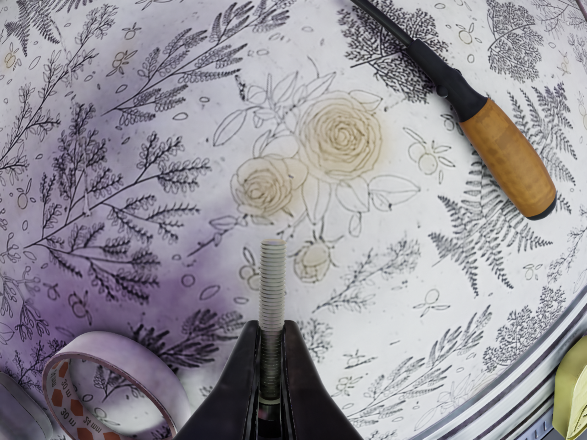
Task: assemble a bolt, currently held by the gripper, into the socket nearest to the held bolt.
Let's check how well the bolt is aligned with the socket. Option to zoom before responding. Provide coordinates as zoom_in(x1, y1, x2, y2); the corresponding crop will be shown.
zoom_in(180, 250, 370, 440)
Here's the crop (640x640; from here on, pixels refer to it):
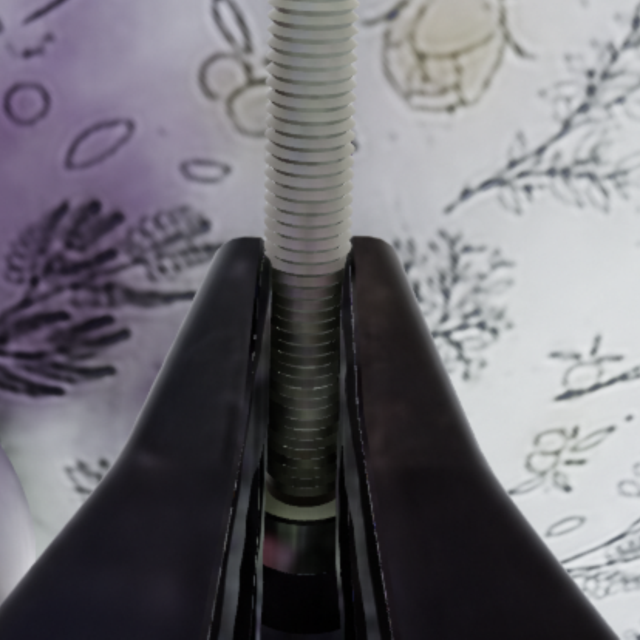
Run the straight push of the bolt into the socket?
Yes. It's lined up and straight, so slide it straight in.
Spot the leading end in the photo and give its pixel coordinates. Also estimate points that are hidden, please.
(304, 540)
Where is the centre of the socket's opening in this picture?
(305, 586)
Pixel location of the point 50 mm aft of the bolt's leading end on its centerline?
(311, 108)
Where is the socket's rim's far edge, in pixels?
(305, 542)
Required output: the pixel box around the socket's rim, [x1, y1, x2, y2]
[233, 542, 376, 634]
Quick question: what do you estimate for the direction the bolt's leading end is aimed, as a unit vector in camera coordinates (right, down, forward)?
[-0.04, 1.00, 0.08]
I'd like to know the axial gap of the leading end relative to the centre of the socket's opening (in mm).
6.9 mm
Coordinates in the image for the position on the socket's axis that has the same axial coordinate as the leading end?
(305, 542)
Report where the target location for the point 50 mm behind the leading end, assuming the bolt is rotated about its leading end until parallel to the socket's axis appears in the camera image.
(309, 110)
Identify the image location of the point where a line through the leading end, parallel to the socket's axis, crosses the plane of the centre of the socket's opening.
(304, 584)
